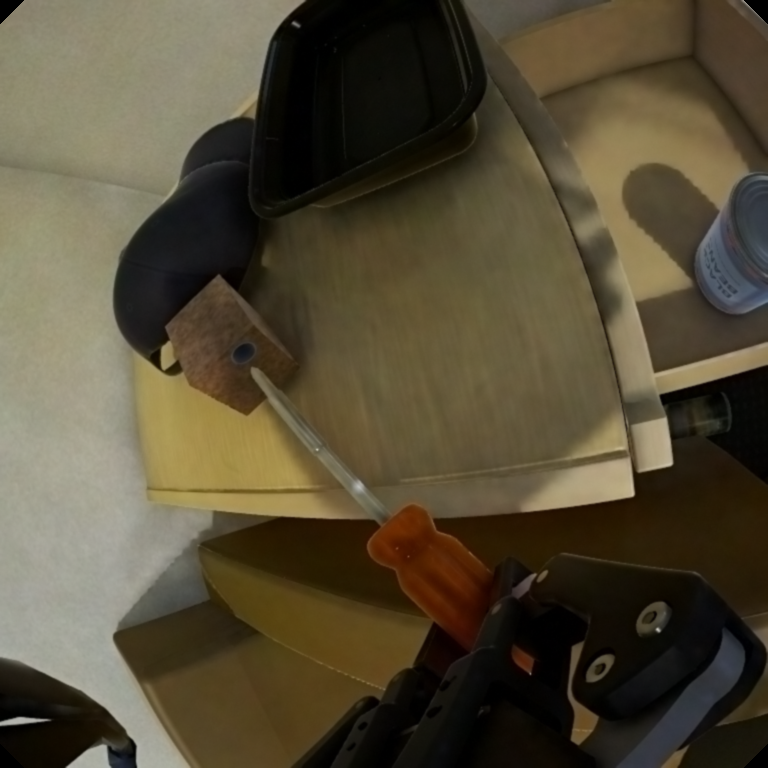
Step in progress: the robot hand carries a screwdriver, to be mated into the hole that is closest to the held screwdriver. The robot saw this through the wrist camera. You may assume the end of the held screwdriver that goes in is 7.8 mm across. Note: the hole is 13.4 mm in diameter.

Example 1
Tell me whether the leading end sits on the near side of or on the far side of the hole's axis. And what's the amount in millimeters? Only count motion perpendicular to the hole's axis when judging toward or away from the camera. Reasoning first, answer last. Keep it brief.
Leading end at (251, 367), hole at (243, 353)
Gap along the axis ≈ 15.9 mm
Pushed straight in, it lands at (239, 348)
Its miss has a component of 6.7 px to the near side
Scale that way ≈ 1.27 px/mm
Offset = 6.7 / 1.27 = 5.3 mm
Final answer: Near side, 5.3 mm
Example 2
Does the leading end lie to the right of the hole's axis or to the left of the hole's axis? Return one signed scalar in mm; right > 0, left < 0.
-0.5
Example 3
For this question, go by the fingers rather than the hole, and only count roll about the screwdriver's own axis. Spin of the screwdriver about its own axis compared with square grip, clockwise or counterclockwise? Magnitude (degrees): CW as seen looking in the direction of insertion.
Clockwise, 4 deg
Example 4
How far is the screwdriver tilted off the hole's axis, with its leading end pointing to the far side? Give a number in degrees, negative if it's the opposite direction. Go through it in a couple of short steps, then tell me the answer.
If it were straight, the screwdriver would be seen about 50° from end-on
It's seen about 52° from end-on
Its rear end leans 52 - 50 = 2° to the far side, so its leading end points to the near side
Final answer: -2
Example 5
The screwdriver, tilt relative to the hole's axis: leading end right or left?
Left
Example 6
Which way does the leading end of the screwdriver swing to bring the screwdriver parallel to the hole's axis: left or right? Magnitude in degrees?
Right, 5 deg
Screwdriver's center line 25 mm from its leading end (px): (278, 400)
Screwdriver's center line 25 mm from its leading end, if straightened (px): (274, 402)
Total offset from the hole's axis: 5.3 mm
